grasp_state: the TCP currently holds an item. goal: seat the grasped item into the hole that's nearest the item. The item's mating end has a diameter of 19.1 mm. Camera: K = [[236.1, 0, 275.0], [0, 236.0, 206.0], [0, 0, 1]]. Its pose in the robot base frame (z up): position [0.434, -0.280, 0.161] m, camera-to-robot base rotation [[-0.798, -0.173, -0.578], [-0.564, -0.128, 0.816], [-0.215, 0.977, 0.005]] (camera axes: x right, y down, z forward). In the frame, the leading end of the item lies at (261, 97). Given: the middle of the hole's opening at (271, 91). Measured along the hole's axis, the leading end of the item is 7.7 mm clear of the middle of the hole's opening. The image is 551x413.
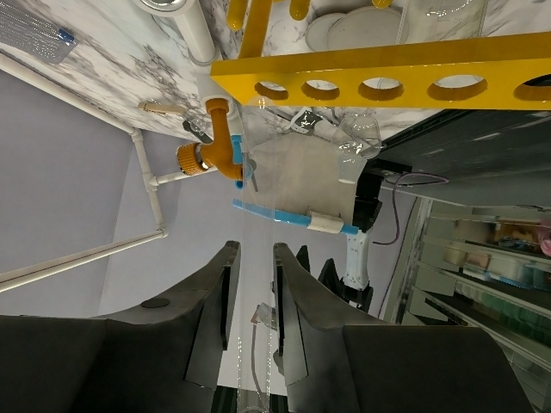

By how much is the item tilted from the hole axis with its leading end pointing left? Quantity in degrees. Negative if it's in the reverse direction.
10.9

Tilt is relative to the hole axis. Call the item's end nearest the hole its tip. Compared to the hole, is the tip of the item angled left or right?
Left.
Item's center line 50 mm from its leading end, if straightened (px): (243, 178)

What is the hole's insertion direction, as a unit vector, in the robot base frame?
[0.00, 0.00, -1.00]

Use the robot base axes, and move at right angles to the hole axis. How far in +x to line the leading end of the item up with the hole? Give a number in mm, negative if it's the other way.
-7.6
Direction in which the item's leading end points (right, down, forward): [0.03, -1.00, -0.03]
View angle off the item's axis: 67.0°
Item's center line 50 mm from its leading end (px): (259, 180)
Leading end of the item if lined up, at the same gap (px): (268, 103)
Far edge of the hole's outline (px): (269, 99)
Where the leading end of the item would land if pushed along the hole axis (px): (264, 84)

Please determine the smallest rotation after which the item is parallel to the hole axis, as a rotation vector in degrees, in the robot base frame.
[-5, 10, 0]

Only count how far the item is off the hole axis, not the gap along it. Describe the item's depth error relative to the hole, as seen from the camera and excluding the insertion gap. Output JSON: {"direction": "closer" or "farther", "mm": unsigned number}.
{"direction": "closer", "mm": 6.3}

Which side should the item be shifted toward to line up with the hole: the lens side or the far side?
the far side

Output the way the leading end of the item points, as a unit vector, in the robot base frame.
[0.17, 0.09, -0.98]
